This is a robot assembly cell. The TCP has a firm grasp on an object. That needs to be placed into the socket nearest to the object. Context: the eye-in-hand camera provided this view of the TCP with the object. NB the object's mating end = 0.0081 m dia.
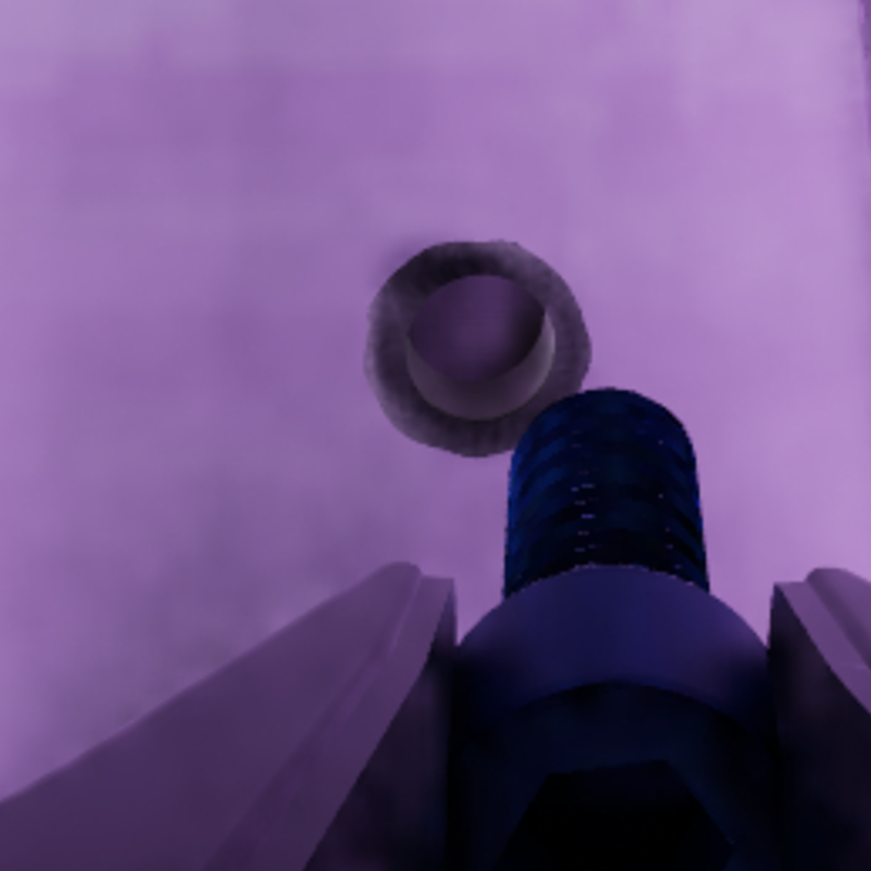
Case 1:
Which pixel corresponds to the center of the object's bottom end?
(603, 471)
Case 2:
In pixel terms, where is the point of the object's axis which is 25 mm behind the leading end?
(612, 802)
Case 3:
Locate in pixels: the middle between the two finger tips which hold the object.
(594, 669)
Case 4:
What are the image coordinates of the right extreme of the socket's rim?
(555, 346)
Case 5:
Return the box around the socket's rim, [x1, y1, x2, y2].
[405, 274, 554, 422]
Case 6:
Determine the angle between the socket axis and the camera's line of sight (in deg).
13 degrees
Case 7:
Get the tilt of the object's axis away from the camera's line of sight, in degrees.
25 degrees
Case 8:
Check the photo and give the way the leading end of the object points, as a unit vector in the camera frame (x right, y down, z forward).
[-0.04, -0.19, 0.98]
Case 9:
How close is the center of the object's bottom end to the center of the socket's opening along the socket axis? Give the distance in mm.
Can't tell exactly from nearly end-on: about 33 to 49 mm. A side view would settle it.
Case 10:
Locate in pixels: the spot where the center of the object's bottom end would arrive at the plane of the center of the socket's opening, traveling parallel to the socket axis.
(544, 279)
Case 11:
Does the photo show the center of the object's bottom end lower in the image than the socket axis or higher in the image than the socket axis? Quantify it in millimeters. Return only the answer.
Higher, 4.0 mm
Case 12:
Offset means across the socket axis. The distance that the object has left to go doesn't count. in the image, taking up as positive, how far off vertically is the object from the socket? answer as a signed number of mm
+4.0 mm
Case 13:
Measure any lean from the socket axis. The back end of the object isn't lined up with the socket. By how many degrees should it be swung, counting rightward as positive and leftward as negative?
+4°
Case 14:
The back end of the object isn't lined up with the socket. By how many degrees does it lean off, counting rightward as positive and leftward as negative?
-4°
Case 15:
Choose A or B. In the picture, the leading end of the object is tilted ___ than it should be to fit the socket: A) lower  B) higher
B
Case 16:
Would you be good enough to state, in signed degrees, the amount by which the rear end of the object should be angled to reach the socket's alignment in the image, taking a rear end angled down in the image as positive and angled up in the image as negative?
-10°
